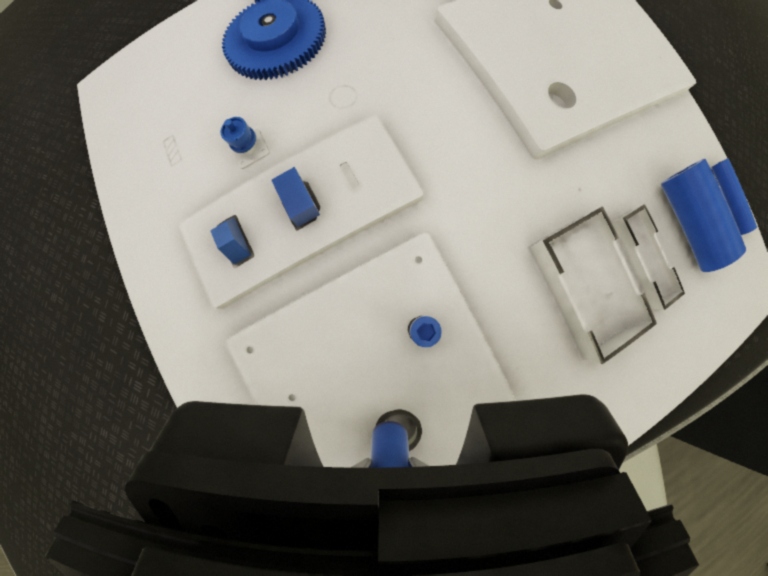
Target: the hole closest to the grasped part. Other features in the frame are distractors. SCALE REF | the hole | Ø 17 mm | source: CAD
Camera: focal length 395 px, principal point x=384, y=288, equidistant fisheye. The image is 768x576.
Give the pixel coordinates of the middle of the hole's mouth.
x=398, y=431
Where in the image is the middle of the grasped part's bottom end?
x=389, y=434
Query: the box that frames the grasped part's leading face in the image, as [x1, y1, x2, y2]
[371, 420, 407, 448]
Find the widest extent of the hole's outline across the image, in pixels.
37 px
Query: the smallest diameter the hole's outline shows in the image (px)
34 px
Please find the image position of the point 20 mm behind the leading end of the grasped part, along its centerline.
x=389, y=462
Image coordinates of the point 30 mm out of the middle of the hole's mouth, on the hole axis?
x=400, y=454
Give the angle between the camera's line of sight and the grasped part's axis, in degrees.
36 degrees
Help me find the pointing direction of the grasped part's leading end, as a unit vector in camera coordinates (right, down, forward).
[0.01, -0.26, 0.97]
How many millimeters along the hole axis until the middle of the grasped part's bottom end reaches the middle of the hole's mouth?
5.7 mm
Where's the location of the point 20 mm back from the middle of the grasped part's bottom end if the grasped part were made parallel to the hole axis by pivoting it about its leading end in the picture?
x=389, y=449
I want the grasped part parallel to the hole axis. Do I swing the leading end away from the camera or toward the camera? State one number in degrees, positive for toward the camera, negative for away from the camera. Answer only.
-19
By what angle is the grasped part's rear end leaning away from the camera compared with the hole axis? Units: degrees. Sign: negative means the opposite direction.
+19
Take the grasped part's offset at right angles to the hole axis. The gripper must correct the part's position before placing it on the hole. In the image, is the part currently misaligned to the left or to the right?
To the left
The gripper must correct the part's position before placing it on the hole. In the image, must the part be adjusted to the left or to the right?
To the right
